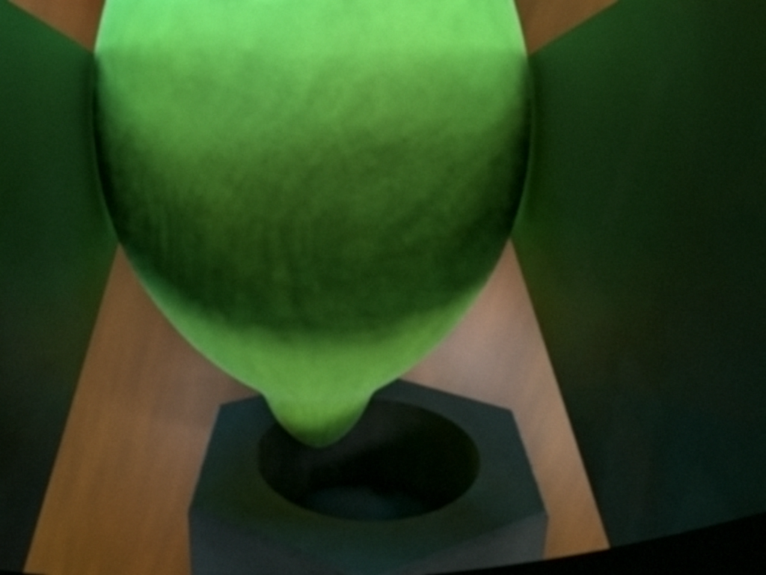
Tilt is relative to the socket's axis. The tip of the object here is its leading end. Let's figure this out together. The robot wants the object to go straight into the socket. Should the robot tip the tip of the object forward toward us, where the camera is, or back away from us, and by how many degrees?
Back away from us, 2.9 degrees.
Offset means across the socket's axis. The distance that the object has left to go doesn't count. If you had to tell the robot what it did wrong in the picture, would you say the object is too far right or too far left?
I'd say it's too far left.
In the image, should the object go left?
No
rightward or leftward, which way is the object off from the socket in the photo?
leftward
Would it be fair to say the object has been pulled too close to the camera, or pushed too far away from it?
pulled
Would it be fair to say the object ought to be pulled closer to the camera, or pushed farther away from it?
pushed
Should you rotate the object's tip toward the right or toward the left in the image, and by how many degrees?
Toward the left, 1.5°
